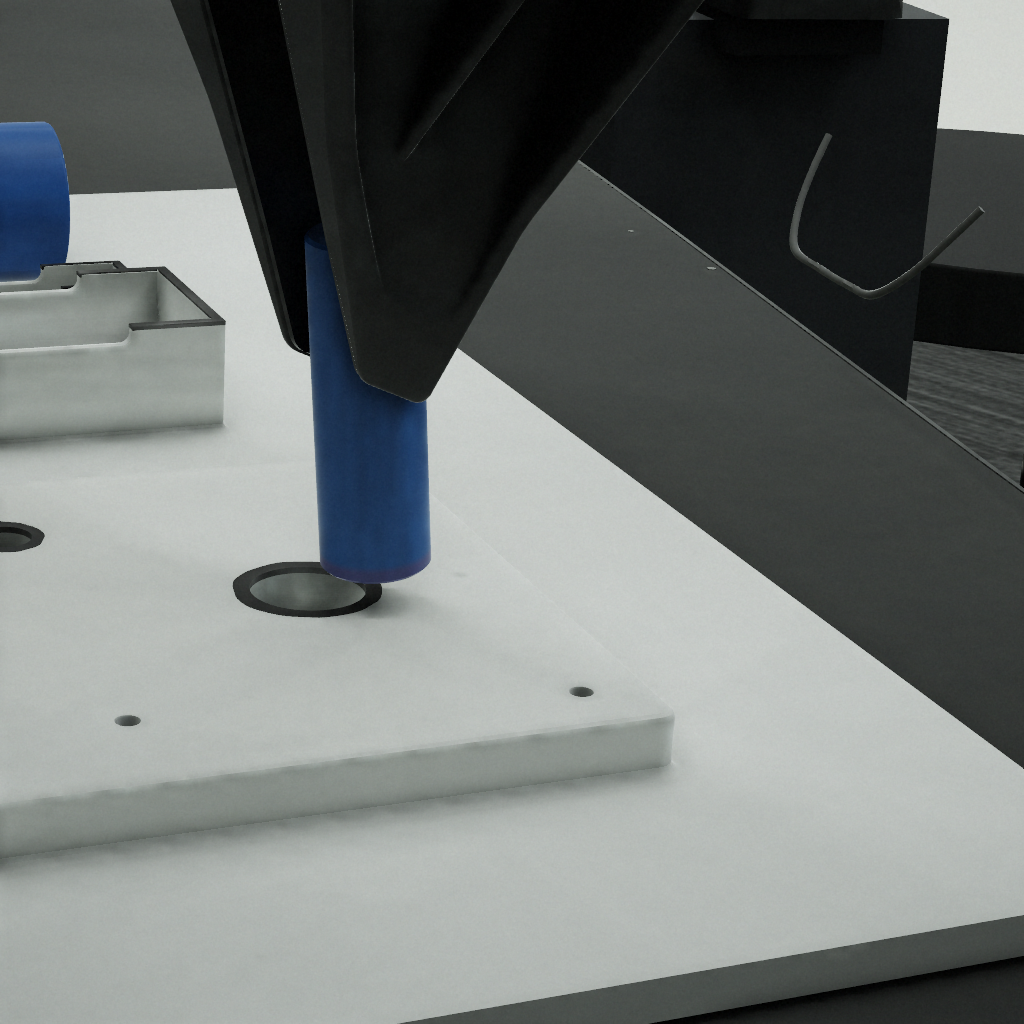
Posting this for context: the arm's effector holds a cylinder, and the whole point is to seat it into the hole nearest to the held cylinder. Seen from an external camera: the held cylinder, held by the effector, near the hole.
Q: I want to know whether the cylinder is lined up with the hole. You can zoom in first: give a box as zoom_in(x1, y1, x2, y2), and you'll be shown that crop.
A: zoom_in(180, 350, 570, 740)
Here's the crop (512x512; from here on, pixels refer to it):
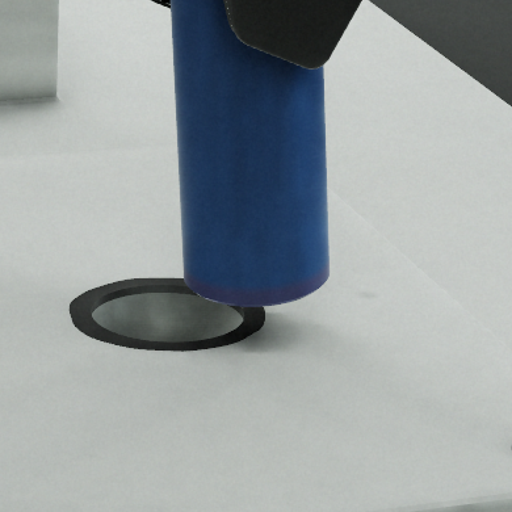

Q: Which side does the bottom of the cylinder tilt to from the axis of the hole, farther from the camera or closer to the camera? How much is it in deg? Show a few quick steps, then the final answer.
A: If it were straight, the cylinder would be seen about 69° from end-on
It's seen about 65° from end-on
Its tail end leans 69 - 65 = 4° closer to the camera, so its bottom points farther from the camera
Answer: 4° farther

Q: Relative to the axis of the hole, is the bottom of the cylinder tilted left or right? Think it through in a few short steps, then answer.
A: Bottom at (256, 277)
20 mm back along its center line: (250, 109)
If it were straight, that would be at (263, 106)
The difference has a component of 13.7 px left
At about 9.24 px/mm, that's 13.7 / 9.24 = 1.5 mm
Its tail end leans asin(1.5 / 20) = 4° that way, so its bottom points right
Answer: right

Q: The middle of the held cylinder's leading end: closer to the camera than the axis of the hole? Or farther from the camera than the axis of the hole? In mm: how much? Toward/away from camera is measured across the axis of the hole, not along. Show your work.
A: Bottom at (256, 277), hole at (167, 313)
Gap along the axis ≈ 5.8 mm
Pushed straight in, it lands at (254, 326)
Its miss has a component of 10.4 px closer to the camera
Scale that way ≈ 3.36 px/mm
Offset = 10.4 / 3.36 = 3.1 mm
Answer: 3.1 mm closer
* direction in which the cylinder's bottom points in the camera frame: [0.02, 0.92, 0.40]
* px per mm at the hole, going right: 9.0
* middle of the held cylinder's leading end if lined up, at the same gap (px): (169, 264)
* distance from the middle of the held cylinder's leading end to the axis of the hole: 10.2 mm
